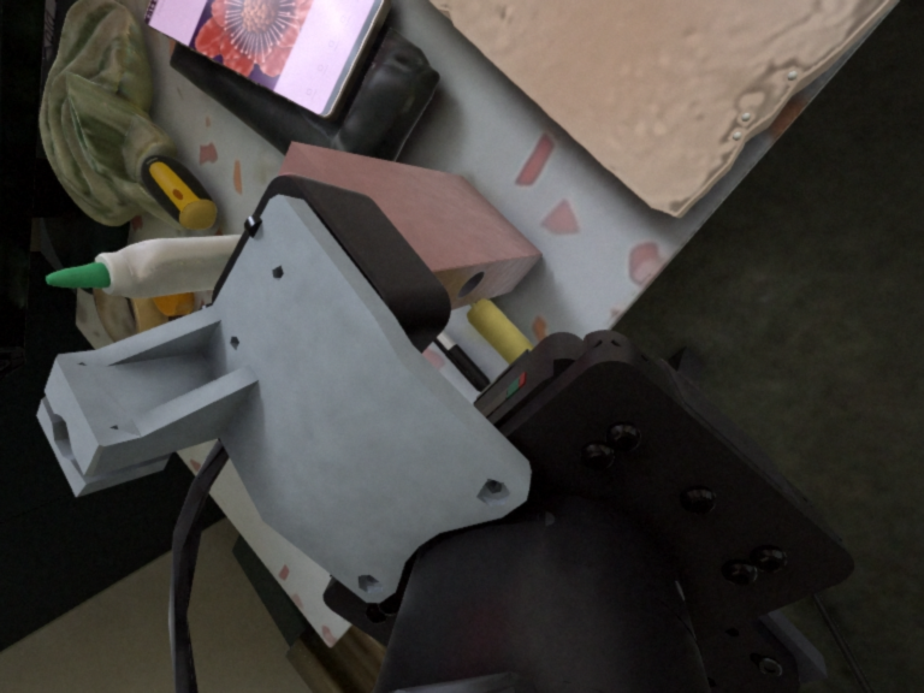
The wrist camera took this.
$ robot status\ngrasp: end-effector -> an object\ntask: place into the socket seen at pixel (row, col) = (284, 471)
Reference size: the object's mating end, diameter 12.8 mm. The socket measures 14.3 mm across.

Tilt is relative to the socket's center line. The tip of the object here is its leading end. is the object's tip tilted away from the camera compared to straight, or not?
no
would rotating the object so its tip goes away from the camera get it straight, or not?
yes
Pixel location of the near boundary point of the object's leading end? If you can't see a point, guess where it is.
[473, 305]
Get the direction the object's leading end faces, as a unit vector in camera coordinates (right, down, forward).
[-0.68, -0.72, 0.11]
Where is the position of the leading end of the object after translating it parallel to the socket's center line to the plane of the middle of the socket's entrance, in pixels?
[467, 299]
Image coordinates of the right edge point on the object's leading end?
[484, 297]
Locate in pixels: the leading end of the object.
[474, 306]
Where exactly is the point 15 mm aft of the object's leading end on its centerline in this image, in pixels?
[499, 332]
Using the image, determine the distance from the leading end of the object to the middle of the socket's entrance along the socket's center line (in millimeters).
4.8
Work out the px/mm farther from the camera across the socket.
0.7
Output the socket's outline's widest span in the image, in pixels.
36
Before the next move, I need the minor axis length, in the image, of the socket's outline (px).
10
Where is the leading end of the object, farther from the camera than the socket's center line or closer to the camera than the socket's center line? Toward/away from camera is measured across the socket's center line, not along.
farther
